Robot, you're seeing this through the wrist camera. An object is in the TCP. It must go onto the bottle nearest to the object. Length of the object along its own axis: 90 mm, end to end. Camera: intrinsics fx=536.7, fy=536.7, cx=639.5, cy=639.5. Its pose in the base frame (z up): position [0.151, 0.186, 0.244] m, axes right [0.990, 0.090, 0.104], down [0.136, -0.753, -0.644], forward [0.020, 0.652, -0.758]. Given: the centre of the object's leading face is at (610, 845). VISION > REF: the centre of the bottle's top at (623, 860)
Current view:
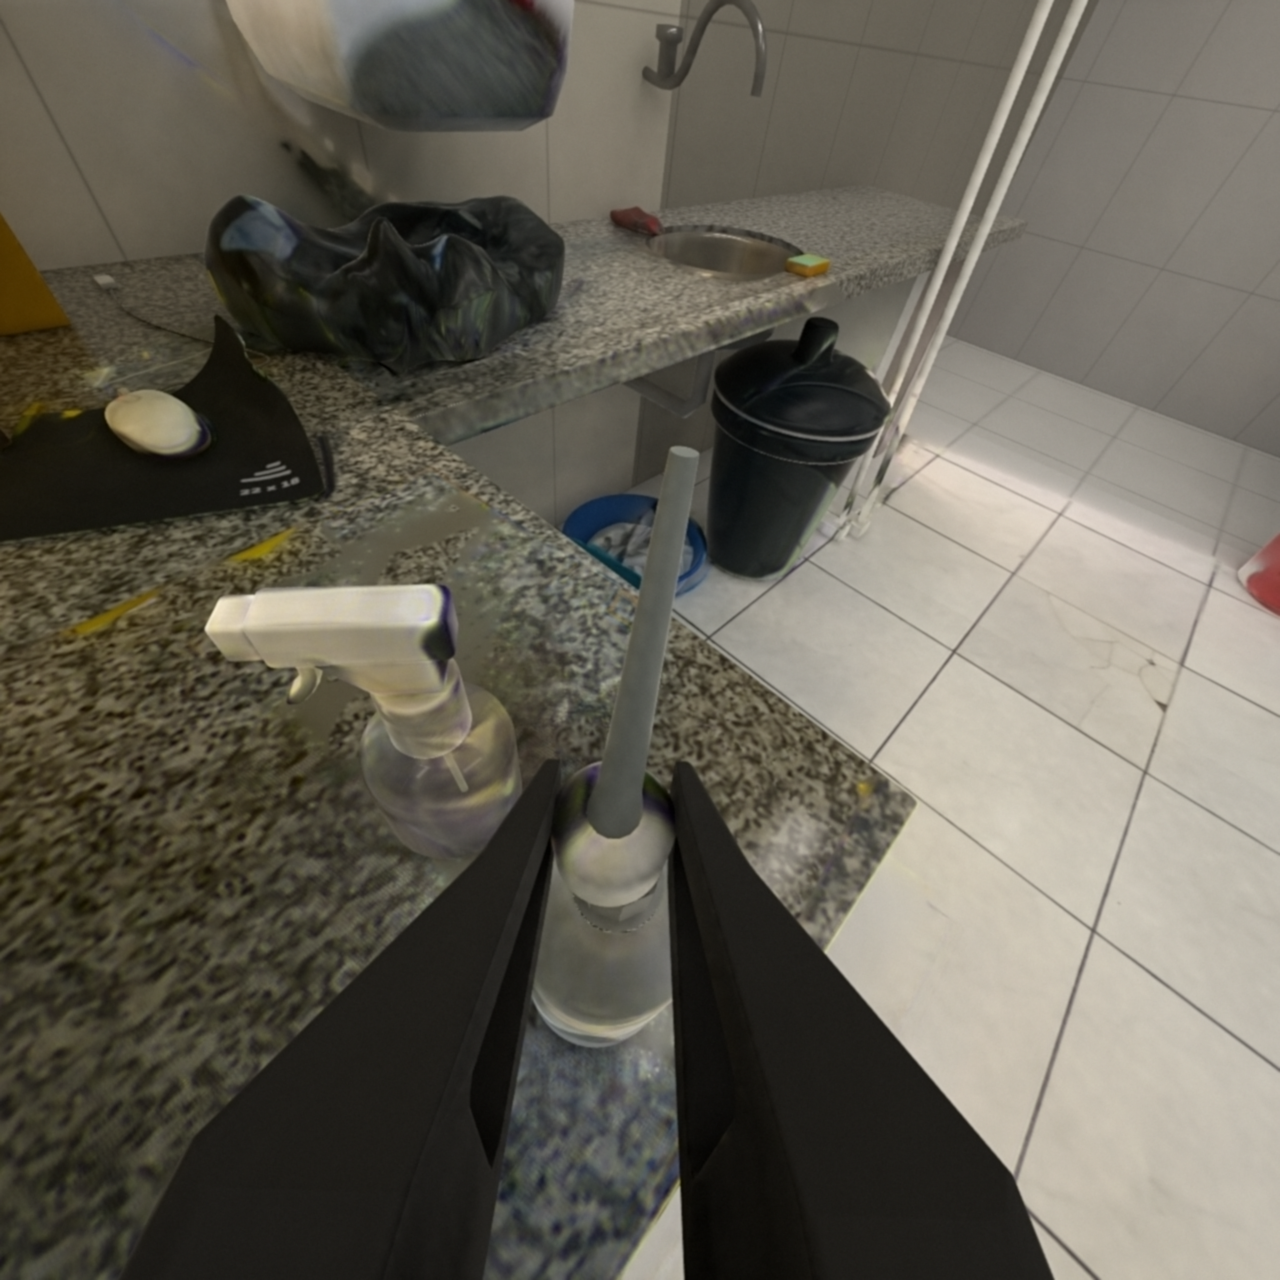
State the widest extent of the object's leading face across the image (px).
116 px

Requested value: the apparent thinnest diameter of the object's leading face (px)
111 px

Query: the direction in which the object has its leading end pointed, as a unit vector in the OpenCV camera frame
[-0.08, 0.59, 0.80]

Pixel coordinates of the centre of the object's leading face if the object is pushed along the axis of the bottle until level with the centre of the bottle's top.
(608, 860)

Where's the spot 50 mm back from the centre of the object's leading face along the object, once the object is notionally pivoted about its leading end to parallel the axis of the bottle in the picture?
(631, 731)

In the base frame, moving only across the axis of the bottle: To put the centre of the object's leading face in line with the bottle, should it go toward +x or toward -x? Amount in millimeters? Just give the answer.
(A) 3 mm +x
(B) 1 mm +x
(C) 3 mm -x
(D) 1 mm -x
A

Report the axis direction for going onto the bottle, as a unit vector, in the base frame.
[0.00, 0.00, -1.00]

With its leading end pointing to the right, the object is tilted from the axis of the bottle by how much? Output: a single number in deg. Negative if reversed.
+1

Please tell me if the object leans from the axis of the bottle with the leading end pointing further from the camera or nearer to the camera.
further

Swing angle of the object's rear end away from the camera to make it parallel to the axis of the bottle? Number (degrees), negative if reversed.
+4

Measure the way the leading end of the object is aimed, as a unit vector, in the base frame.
[0.02, 0.07, -1.00]
